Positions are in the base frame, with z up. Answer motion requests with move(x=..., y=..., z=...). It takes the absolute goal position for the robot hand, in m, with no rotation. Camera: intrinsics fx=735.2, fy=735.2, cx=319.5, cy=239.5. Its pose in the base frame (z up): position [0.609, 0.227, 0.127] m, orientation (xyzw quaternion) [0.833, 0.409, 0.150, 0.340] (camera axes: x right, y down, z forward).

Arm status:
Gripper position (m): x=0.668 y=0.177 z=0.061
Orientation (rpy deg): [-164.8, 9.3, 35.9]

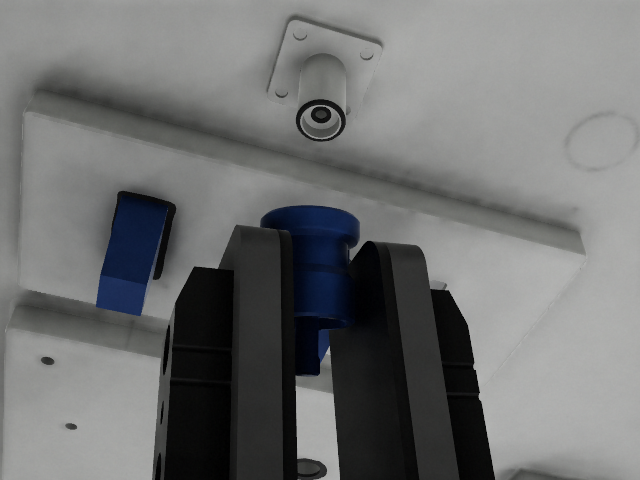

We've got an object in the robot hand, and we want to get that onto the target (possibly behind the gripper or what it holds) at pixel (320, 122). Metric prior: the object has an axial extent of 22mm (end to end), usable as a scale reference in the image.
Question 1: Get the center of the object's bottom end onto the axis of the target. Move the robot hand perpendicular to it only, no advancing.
move(x=0.668, y=0.178, z=0.061)
